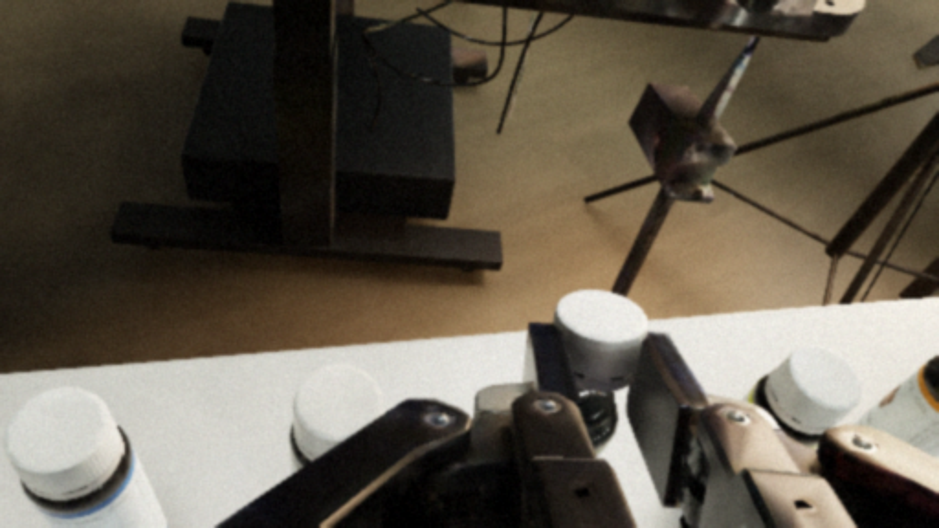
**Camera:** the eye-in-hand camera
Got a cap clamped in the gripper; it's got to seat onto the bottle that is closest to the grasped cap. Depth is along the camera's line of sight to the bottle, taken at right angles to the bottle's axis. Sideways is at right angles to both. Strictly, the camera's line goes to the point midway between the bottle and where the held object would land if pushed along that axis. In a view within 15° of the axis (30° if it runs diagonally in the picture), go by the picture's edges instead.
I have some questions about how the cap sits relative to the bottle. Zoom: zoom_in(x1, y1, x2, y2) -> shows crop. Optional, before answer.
zoom_in(480, 270, 700, 490)
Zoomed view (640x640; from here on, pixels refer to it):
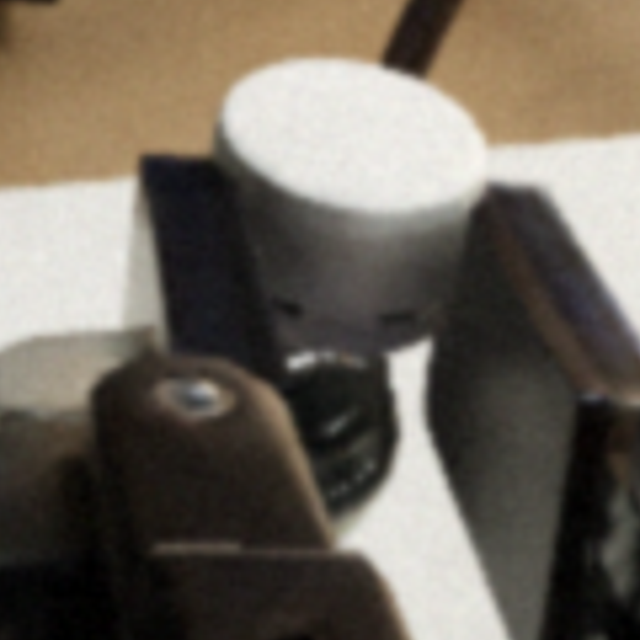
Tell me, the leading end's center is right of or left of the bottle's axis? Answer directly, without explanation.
Left
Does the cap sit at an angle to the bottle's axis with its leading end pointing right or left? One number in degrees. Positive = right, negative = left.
+14
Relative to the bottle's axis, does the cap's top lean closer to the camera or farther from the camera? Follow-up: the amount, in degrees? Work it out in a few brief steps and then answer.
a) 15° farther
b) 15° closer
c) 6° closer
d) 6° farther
Leading end at (325, 270)
10 mm back along its center line: (345, 169)
If it were straight, that would be at (362, 202)
The difference has a component of 25.9 px farther from the camera
At about 10.13 px/mm, that's 25.9 / 10.13 = 2.6 mm
Its top leans asin(2.6 / 10) = 15° that way, so its leading end points closer to the camera
Answer: a
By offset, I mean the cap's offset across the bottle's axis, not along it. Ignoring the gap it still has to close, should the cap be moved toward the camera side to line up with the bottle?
No
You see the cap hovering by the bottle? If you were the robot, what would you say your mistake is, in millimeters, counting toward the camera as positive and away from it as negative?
+7.6 mm
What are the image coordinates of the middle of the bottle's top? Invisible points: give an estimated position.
(305, 362)
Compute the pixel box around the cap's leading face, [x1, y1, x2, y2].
[192, 190, 458, 358]
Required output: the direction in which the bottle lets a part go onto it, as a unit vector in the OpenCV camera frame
[-0.16, 0.62, 0.77]
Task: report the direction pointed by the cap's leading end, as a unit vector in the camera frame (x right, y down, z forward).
[-0.07, 0.85, 0.52]
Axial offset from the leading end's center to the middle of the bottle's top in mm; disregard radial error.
24.2 mm
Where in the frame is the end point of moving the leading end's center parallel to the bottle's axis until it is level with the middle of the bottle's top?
(247, 411)
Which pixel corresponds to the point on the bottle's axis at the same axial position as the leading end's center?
(387, 219)
